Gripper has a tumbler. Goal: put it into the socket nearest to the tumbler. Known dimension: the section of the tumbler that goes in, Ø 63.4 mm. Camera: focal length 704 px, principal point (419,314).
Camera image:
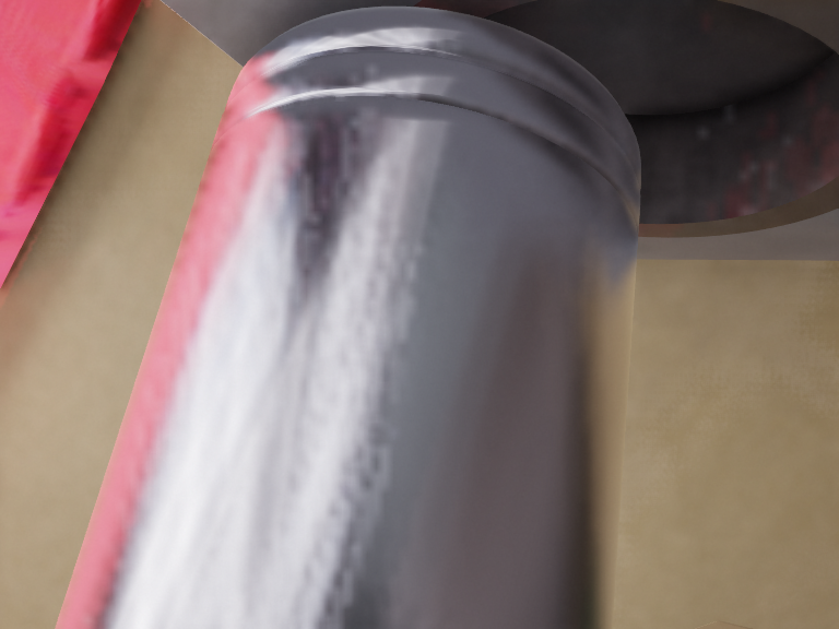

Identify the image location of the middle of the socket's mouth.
(620,138)

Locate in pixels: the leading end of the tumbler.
(433,150)

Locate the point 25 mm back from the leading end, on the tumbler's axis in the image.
(406,294)

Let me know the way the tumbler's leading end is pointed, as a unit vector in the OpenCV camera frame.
[0.17, -0.92, 0.35]

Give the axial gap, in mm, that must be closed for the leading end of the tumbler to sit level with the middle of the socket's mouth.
7.4 mm

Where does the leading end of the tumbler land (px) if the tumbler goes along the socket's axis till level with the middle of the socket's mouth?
(443,109)

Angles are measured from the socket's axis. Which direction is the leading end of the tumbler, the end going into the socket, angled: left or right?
left

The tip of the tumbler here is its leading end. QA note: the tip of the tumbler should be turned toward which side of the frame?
Right

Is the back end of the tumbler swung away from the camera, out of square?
No

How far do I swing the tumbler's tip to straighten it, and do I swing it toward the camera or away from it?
8°, toward the camera

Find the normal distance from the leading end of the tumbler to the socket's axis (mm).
28.4
